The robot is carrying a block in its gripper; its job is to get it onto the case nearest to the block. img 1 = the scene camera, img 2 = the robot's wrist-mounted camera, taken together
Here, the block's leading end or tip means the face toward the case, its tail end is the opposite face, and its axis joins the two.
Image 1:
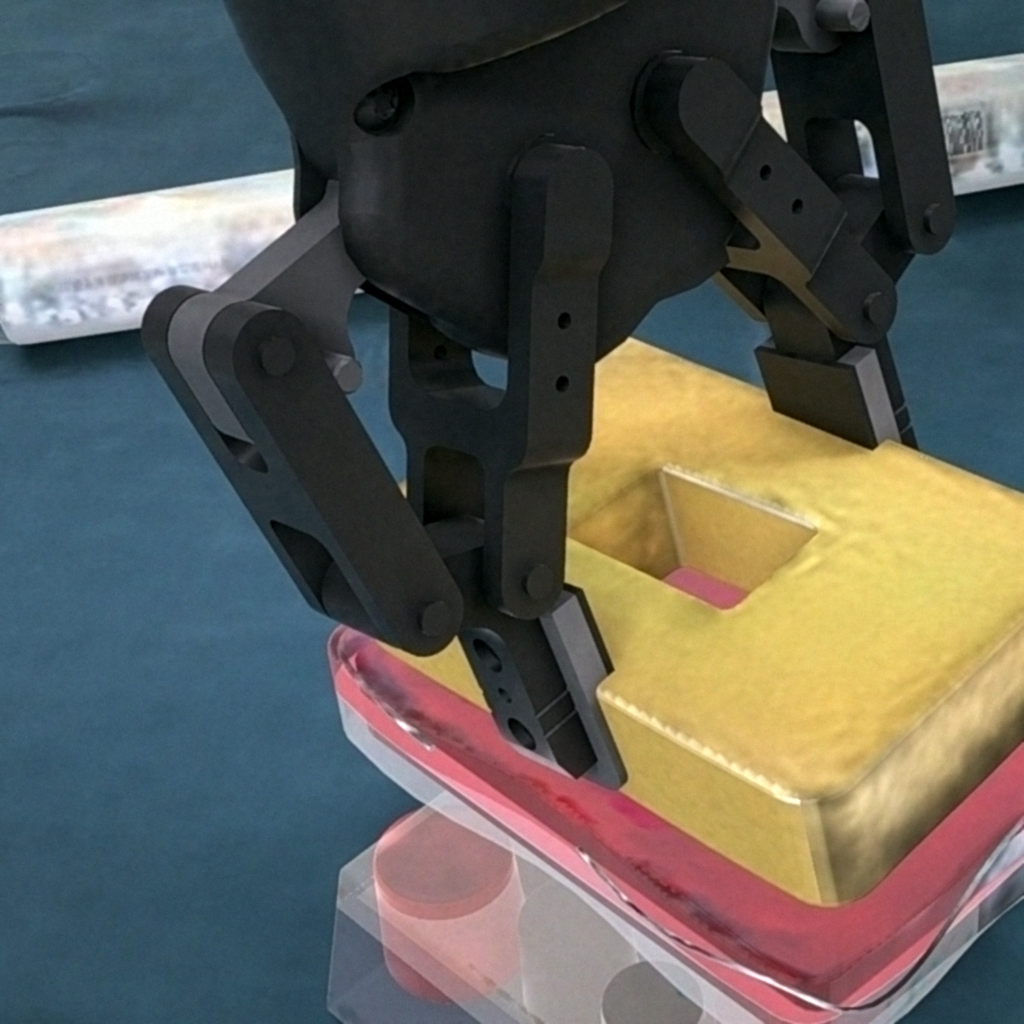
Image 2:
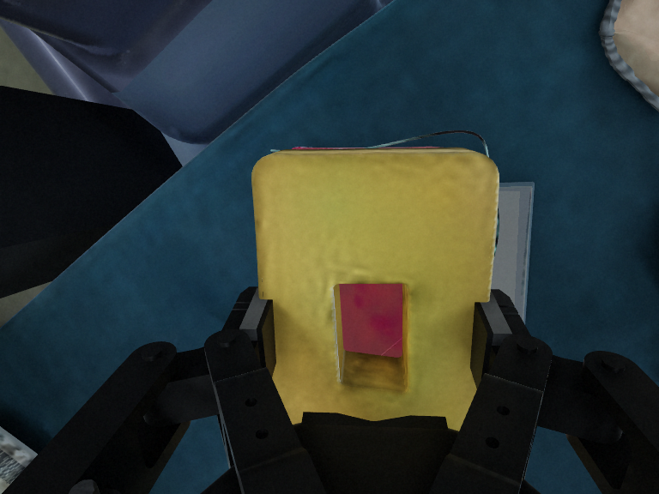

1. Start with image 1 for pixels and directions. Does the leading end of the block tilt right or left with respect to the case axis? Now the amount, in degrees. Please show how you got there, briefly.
Leading end at (719, 640)
20 mm back along its center line: (699, 553)
If it were straight, that would be at (715, 550)
The difference has a component of 15.8 px left
At about 6.06 px/mm, that's 15.8 / 6.06 = 2.6 mm
Its tail end leans asin(2.6 / 20) = 7° that way, so its leading end points right
So: 7° right
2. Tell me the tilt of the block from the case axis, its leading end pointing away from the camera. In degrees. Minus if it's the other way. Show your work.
Leading end at (719, 640)
20 mm back along its center line: (699, 553)
If it were straight, that would be at (715, 550)
The difference has a component of 0.5 px closer to the camera
At about 3.85 px/mm, that's 0.5 / 3.85 = 0.1 mm
Its tail end leans asin(0.1 / 20) = 0° that way
So: 0
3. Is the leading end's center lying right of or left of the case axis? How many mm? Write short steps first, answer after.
Leading end at (719, 640), case at (698, 672)
Gap along the axis ≈ 10.6 mm
Pushed straight on, it lands at (722, 685)
Its miss has a component of 23.2 px right
Scale that way ≈ 5.72 px/mm
Offset = 23.2 / 5.72 = 4.1 mm
So: 4.1 mm right
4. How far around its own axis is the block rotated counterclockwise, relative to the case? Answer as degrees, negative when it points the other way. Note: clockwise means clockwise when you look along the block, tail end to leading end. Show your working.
Across its leading end, its midline runs from (572, 768) to (854, 523)
Matched to the case, that would run from (573, 768) to (853, 523)
So it's rolled about 0°
So: 0
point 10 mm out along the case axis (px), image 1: (695, 630)
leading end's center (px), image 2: (370, 305)
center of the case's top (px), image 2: (374, 310)
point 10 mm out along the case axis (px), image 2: (371, 318)
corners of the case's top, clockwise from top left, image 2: (266, 147), (494, 143), (476, 465), (277, 444)
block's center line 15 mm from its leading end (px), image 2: (371, 323)
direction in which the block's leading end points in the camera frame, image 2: [0.08, -0.27, 0.96]
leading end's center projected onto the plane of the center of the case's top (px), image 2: (373, 297)
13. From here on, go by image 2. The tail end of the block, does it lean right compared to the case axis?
yes
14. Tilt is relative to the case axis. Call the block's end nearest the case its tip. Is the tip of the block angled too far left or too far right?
Too far left
